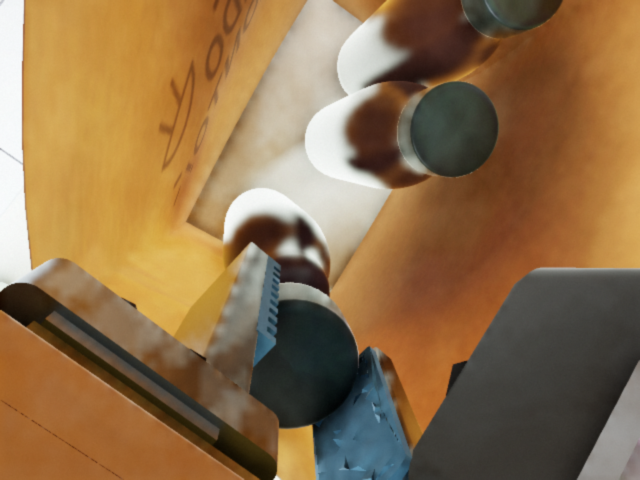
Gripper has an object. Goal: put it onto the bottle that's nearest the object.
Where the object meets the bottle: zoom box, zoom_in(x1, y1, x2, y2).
zoom_in(170, 230, 370, 430)
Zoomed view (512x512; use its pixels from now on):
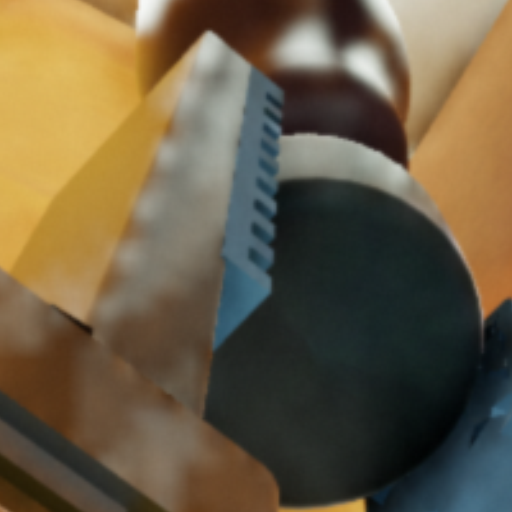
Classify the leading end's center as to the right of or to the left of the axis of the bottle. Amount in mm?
6.3 mm left
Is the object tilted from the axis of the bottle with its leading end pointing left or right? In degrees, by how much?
3° right
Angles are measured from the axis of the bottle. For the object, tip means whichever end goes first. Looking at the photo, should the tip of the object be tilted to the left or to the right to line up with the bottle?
To the left.
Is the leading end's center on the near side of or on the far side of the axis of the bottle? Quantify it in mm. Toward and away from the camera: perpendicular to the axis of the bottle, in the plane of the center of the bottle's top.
3.2 mm to the near side
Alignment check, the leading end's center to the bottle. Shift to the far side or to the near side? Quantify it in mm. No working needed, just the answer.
3.2 mm to the far side
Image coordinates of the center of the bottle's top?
(319,175)
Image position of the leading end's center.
(300,284)
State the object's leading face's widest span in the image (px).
318
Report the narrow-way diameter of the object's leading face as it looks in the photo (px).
293
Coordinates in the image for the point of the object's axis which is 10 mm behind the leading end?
(307,328)
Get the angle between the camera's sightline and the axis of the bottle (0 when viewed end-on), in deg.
19
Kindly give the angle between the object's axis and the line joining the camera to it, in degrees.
24
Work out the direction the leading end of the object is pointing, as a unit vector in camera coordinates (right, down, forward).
[-0.13, -0.20, 0.97]
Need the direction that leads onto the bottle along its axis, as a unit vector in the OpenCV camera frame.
[-0.18, -0.18, 0.97]
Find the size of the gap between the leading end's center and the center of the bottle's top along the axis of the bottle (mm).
38.4
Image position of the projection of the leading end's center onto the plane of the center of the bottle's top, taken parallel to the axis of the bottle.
(265,171)
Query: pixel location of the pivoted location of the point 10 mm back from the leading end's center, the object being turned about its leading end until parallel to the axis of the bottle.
(313,326)
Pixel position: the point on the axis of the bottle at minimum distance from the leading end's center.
(370,288)
